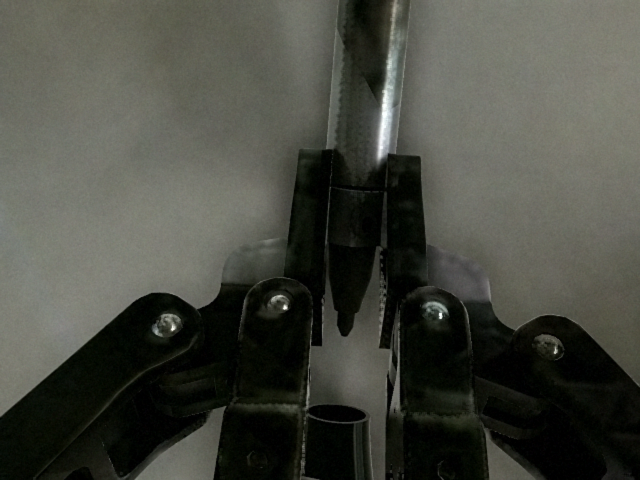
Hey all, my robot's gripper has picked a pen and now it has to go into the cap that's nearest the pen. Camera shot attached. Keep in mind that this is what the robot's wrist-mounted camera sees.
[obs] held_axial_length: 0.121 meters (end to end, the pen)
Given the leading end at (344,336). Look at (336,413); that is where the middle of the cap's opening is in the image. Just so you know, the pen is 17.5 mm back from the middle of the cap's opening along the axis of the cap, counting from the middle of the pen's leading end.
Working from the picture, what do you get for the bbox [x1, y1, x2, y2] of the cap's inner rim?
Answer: [307, 404, 365, 422]

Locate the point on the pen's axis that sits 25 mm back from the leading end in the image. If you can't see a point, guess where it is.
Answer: (353,233)

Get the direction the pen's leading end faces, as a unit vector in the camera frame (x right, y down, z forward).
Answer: [-0.08, 0.97, 0.23]

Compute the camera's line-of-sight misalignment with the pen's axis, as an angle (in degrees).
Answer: 69

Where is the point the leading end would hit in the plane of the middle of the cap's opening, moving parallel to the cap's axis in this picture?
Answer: (338,409)

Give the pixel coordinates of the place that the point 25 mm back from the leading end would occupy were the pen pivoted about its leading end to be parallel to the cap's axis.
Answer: (353,230)

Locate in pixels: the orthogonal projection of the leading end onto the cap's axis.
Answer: (342,338)

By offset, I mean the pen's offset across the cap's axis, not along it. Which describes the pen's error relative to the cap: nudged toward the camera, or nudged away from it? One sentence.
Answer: It's nudged away from the camera.

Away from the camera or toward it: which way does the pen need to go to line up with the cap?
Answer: toward

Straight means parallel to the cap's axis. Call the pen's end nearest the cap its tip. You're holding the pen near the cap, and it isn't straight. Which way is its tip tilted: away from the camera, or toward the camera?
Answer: away
